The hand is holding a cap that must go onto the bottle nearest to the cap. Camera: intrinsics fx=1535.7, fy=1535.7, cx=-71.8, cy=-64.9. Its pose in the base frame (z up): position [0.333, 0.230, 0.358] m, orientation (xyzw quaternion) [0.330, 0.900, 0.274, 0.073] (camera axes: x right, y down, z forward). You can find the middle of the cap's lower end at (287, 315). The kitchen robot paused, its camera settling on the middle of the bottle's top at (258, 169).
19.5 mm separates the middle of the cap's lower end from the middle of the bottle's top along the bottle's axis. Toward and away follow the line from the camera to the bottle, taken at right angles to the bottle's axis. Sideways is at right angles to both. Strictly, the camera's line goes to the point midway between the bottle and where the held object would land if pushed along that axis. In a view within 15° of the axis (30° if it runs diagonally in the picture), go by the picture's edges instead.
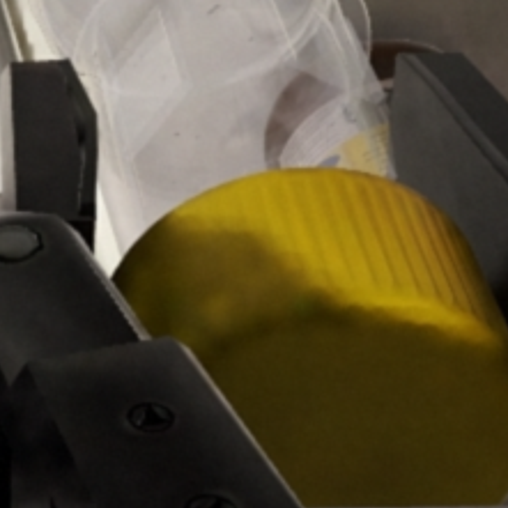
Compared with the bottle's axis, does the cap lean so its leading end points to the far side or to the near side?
far side
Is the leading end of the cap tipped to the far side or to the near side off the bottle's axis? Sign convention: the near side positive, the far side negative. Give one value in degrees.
-4
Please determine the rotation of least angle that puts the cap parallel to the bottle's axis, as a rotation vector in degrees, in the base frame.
[-4, 1, 0]
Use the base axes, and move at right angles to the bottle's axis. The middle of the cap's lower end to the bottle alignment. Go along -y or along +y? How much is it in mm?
+y, 0.8 mm
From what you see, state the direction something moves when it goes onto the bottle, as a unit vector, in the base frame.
[0.00, 0.00, -1.00]
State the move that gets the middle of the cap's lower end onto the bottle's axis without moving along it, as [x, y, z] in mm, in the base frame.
[-1.6, 0.8, 0.0]
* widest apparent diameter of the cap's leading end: 384 px
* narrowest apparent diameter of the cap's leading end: 281 px
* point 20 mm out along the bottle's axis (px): (308, 315)
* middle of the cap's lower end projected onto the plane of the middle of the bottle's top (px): (241, 172)
